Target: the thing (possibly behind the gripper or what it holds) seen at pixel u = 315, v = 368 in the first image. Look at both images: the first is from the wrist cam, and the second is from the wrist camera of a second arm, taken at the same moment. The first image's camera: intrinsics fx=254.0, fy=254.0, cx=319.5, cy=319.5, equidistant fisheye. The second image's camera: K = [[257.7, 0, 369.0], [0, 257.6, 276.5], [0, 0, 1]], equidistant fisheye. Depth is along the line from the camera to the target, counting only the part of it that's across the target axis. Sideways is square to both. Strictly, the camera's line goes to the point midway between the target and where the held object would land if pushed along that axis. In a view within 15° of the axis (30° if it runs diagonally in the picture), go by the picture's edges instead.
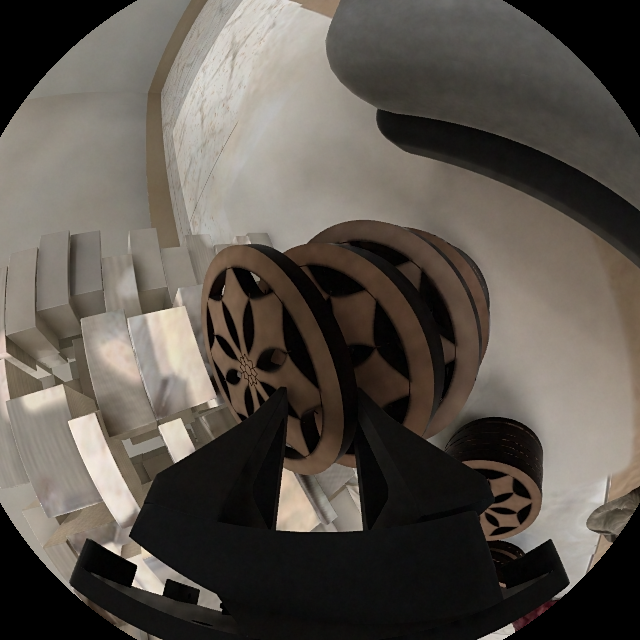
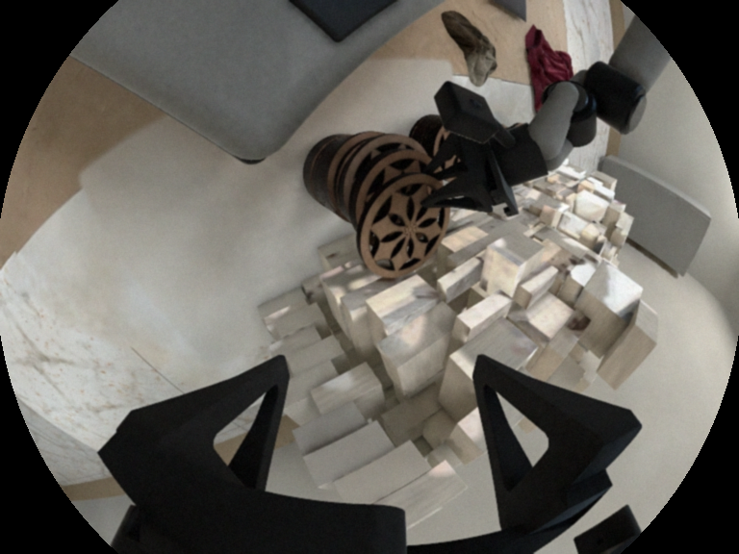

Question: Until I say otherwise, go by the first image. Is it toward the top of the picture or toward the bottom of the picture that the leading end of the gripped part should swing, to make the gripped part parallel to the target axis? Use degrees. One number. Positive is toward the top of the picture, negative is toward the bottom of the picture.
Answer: -1
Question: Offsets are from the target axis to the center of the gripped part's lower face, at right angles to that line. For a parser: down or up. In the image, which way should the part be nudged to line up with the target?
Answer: down
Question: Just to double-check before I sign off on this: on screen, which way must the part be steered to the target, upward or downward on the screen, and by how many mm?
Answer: Downward, 13.7 mm
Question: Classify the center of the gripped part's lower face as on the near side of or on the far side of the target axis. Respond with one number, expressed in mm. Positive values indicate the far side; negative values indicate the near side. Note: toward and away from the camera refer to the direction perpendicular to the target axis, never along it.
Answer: 20.2
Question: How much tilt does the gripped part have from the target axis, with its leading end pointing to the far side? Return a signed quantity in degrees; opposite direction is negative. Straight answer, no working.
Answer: -1
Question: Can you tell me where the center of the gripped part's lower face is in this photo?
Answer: [262, 364]
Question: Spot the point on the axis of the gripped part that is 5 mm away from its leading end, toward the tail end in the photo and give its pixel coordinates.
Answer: [255, 367]
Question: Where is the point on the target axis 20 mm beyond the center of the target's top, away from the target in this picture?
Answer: [288, 381]
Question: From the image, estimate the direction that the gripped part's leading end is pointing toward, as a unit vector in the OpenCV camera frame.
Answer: [0.69, -0.23, 0.69]
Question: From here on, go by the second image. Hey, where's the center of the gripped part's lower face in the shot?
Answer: [405, 226]
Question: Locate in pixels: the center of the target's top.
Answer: [404, 203]
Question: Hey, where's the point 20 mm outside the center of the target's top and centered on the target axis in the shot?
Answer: [414, 208]
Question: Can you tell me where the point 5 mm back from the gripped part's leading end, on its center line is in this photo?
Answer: [408, 227]
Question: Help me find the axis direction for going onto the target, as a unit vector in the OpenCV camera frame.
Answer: [-0.49, -0.52, 0.70]
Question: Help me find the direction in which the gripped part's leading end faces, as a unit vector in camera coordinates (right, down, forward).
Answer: [-0.51, -0.53, 0.68]
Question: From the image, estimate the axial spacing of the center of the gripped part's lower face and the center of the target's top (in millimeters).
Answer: 19.3
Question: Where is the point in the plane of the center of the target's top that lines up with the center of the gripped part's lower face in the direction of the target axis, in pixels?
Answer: [396, 220]
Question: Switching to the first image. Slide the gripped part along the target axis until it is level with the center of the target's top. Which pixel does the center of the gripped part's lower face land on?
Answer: [287, 355]
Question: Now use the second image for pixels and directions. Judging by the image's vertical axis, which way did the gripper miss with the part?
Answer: Down
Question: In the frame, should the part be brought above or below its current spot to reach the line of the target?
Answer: Above
